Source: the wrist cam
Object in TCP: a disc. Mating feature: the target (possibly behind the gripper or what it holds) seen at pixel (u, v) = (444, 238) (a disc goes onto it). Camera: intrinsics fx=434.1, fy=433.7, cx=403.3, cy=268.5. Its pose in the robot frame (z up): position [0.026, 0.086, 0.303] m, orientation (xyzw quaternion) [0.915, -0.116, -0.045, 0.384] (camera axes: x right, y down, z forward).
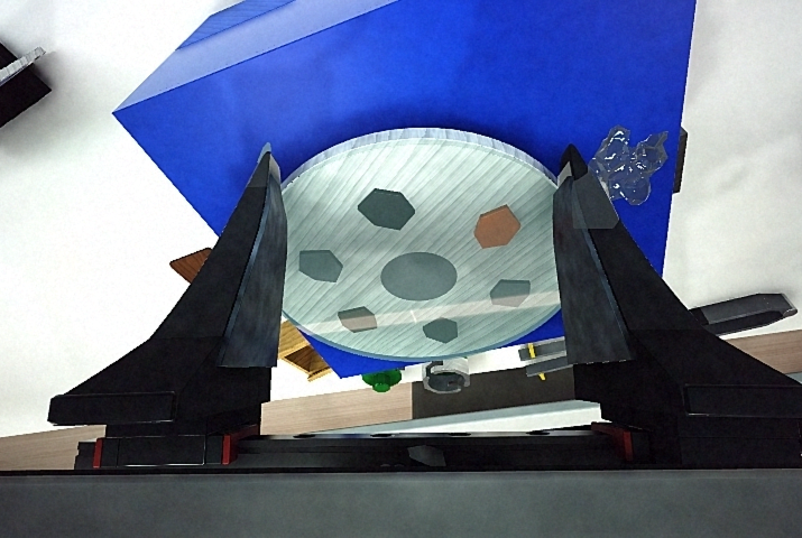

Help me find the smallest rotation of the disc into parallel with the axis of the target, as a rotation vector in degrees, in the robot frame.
[-3, 1, 0]

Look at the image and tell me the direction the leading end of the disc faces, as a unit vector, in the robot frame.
[0.02, 0.06, -1.00]

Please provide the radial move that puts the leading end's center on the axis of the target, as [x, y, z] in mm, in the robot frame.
[12.1, 6.4, 0.0]

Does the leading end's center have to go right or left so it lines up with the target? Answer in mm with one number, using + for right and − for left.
11.0

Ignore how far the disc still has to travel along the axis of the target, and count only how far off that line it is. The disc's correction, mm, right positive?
11.0 mm

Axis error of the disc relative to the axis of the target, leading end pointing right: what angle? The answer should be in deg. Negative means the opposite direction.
1

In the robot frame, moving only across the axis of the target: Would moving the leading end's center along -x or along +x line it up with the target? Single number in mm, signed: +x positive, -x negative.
12.1

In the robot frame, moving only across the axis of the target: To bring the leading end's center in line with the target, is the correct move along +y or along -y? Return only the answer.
+y

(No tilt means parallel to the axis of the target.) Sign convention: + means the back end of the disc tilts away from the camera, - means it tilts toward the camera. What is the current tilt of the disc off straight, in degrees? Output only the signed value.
+3

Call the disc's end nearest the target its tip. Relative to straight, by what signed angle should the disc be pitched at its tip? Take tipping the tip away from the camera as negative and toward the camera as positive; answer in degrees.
-3°

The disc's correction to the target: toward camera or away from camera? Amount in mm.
Toward camera, 8.2 mm.
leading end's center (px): x=418, y=266
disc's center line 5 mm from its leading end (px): x=418, y=275
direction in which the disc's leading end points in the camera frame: [0.00, -0.76, 0.66]
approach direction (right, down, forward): [-0.01, -0.71, 0.70]
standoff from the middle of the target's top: 6.1 mm
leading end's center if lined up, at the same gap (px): x=445, y=249
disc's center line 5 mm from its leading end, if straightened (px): x=418, y=275
